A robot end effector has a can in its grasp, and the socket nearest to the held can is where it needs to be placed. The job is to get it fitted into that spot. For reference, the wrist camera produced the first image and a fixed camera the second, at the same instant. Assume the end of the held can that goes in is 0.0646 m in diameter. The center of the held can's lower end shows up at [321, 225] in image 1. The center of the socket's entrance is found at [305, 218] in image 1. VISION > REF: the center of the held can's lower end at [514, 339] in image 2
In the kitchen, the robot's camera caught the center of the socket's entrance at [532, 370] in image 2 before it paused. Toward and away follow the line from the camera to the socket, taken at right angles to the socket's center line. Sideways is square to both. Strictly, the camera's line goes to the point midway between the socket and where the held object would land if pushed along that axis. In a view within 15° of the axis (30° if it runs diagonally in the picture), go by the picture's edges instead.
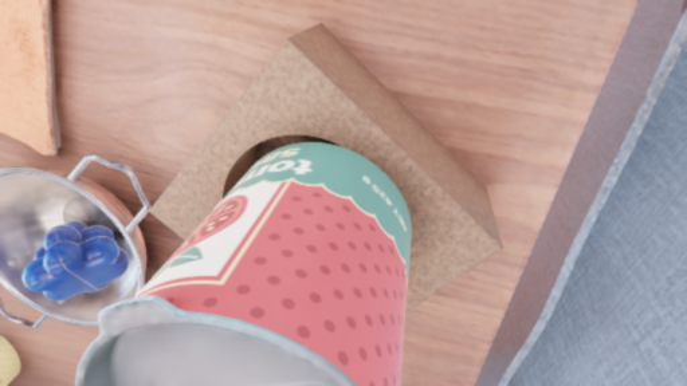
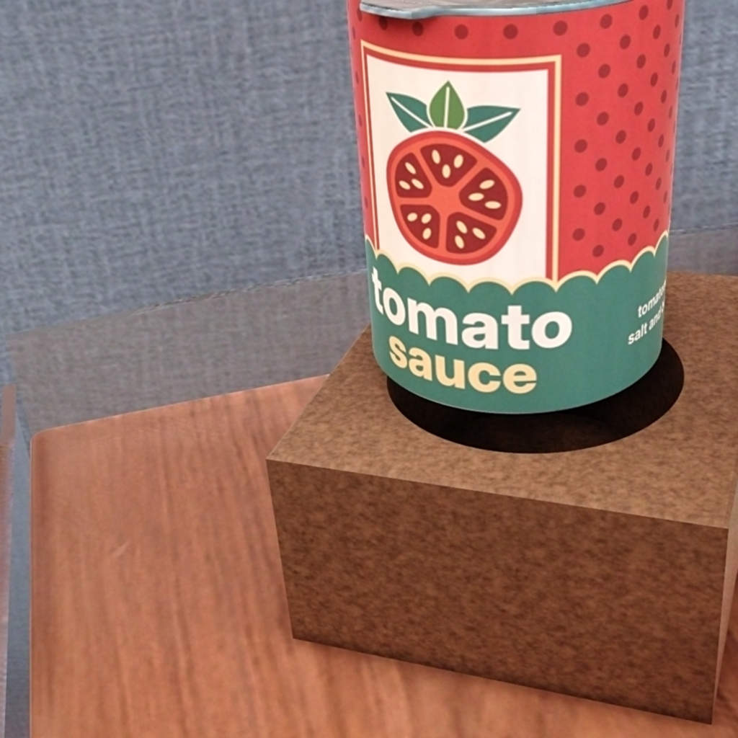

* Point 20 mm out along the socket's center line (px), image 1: [290, 248]
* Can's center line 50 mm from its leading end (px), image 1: [278, 325]
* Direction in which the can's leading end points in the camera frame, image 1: [0.18, -0.46, 0.87]
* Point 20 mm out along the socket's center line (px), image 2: [531, 289]
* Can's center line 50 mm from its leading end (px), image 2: [513, 125]
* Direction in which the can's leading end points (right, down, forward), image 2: [0.07, 0.86, 0.50]
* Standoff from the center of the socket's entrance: 5 mm
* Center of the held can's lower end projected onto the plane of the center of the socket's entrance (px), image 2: [515, 356]
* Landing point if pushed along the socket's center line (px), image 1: [324, 218]
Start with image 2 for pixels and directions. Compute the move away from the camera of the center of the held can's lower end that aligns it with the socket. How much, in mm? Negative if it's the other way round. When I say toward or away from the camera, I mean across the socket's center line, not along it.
-6
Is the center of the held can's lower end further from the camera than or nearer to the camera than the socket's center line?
Further
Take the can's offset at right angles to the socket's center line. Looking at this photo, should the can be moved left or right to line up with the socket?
It should be moved right.
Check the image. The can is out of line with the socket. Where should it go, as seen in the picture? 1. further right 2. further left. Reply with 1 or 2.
1
